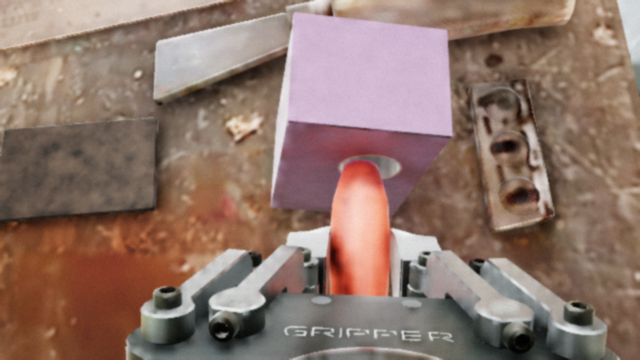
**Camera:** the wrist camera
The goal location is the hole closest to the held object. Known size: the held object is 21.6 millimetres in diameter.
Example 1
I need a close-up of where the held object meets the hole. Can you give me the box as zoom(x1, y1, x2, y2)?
zoom(280, 90, 520, 330)
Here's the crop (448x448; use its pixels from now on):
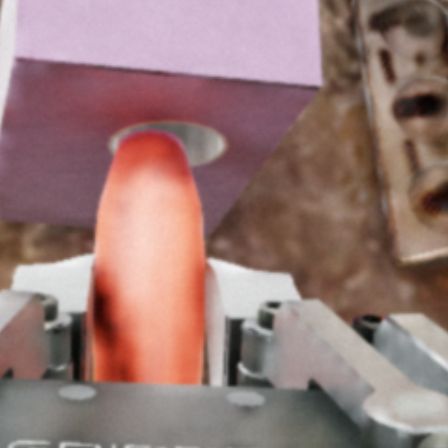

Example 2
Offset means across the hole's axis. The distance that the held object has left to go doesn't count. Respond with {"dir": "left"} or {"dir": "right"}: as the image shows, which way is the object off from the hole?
{"dir": "left"}

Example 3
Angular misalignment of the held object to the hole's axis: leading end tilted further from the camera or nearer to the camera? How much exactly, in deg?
9° further

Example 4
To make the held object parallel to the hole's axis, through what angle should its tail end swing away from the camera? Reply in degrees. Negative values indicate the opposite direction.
9

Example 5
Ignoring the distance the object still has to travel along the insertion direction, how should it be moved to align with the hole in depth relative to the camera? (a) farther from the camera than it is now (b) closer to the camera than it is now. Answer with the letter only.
a

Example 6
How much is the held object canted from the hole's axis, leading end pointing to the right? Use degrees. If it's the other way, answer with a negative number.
0

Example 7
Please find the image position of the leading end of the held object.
(150, 147)

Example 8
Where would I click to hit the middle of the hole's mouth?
(167, 145)

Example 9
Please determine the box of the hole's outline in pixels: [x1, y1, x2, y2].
[111, 122, 223, 167]

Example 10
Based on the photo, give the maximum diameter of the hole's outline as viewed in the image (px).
112

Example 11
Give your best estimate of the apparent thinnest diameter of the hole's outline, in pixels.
45

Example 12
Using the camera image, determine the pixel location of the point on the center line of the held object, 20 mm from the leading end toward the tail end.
(149, 232)

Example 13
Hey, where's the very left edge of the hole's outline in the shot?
(111, 145)
